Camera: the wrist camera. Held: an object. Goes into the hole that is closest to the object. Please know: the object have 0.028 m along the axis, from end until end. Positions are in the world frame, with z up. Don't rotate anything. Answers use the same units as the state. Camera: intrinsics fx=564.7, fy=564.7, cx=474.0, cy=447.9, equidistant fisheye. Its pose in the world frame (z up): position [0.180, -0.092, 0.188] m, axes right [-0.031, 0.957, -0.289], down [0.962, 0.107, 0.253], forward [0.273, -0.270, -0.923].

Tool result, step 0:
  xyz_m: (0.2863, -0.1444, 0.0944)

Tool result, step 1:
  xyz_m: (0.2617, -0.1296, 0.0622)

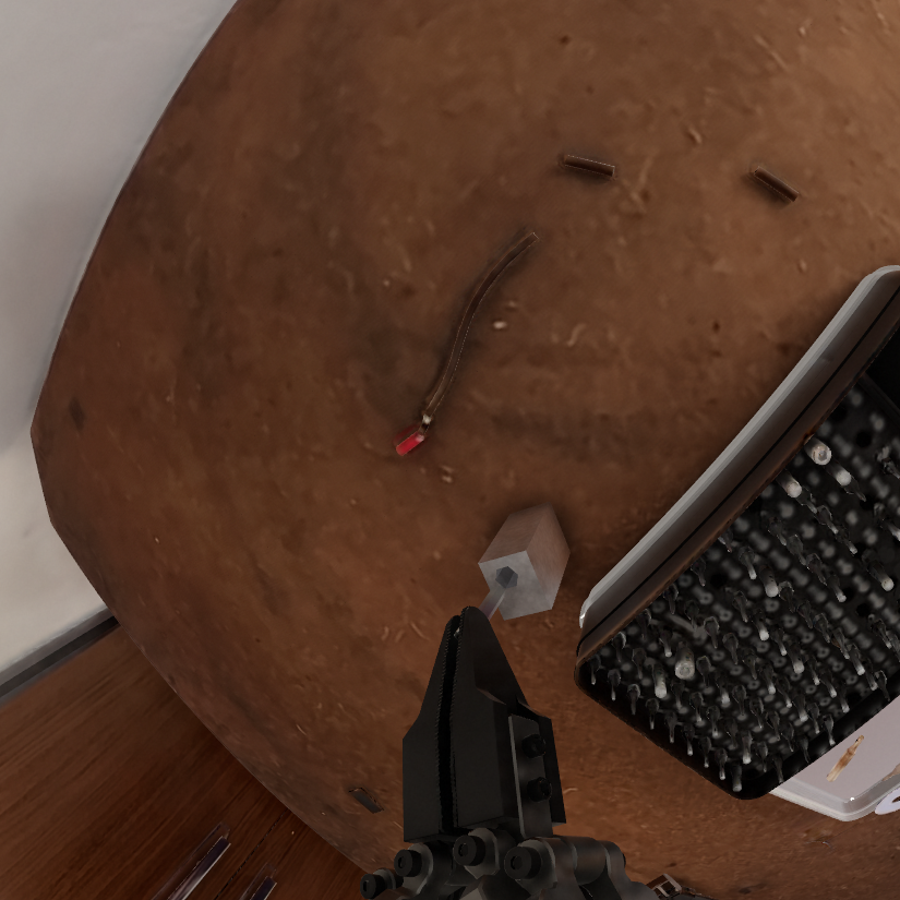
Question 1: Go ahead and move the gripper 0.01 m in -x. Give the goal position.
(0.2517, -0.1296, 0.0622)
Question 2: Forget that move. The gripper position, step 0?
(0.2863, -0.1444, 0.0944)
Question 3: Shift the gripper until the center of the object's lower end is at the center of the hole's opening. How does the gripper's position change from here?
(-0.0038, 0.0016, -0.0029)
